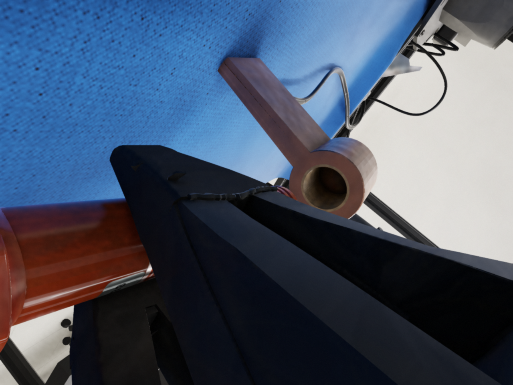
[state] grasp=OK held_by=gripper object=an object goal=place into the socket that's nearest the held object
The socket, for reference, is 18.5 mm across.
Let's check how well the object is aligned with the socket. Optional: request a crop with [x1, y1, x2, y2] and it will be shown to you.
[200, 100, 370, 270]
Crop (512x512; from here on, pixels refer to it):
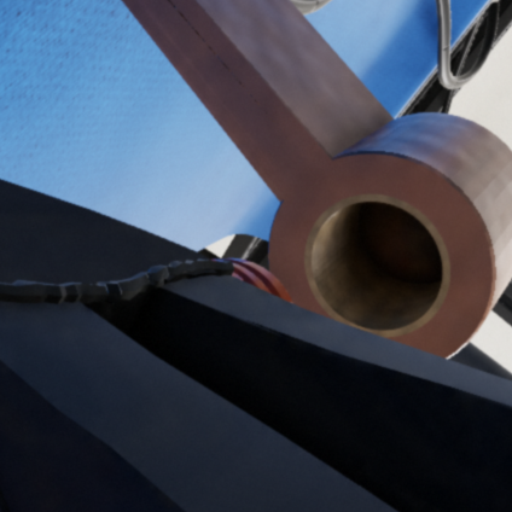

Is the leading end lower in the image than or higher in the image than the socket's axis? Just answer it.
higher

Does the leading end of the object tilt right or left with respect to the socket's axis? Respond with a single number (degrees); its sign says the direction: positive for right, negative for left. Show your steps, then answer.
Leading end at (235, 331)
10 mm back along its center line: (191, 340)
If it were straight, that would be at (197, 363)
The difference has a component of 7.7 px left
At about 8.62 px/mm, that's 7.7 / 8.62 = 0.9 mm
Its rear end leans asin(0.9 / 10) = 5° that way, so its leading end points right
So: 5

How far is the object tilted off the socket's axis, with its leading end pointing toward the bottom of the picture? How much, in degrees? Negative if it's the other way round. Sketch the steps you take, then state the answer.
Leading end at (235, 331)
10 mm back along its center line: (191, 340)
If it were straight, that would be at (197, 363)
The difference has a component of 20.6 px toward the top of the picture
At about 8.62 px/mm, that's 20.6 / 8.62 = 2.4 mm
Its rear end leans asin(2.4 / 10) = 14° that way, so its leading end points toward the bottom of the picture
So: 14
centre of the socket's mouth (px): (375, 267)
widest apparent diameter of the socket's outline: 136 px
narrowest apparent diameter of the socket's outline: 123 px
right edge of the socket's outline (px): (442, 277)
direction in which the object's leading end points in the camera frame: [0.52, -0.05, 0.85]
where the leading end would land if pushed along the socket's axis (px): (331, 251)
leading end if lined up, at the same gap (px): (287, 352)
